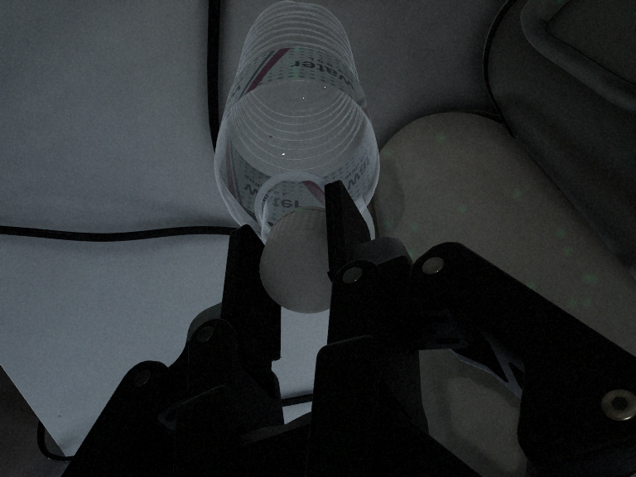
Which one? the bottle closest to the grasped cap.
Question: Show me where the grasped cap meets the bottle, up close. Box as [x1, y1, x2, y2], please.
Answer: [220, 170, 400, 350]
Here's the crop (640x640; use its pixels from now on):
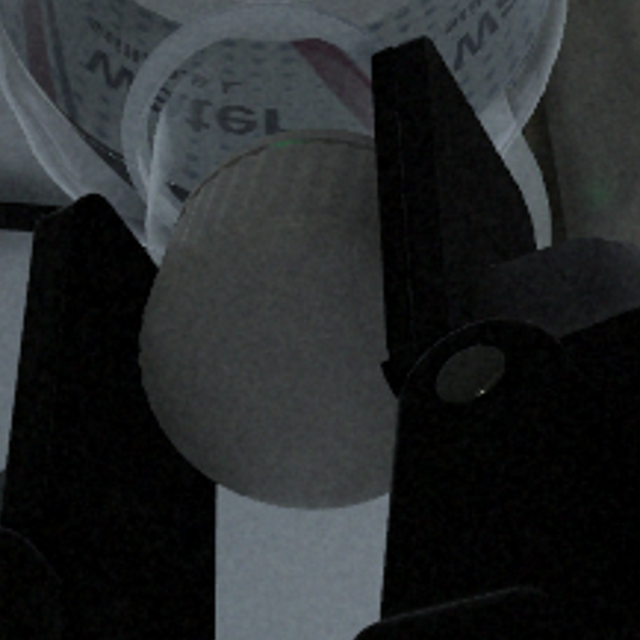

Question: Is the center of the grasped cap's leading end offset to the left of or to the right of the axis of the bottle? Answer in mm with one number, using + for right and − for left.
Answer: 4.8

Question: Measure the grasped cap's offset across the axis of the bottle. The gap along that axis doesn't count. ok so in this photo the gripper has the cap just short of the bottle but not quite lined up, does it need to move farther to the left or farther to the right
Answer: farther to the left

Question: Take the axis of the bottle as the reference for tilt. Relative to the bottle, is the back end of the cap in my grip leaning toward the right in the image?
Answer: No

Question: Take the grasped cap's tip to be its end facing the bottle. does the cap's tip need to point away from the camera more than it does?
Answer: no

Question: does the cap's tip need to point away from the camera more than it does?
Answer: no

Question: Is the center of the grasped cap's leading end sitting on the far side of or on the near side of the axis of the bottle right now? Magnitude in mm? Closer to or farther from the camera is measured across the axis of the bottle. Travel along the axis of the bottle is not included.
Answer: Far side, 0.2 mm
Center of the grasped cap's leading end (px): (325, 275)
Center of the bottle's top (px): (270, 237)
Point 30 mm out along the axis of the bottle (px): (269, 450)
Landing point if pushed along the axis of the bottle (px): (324, 237)
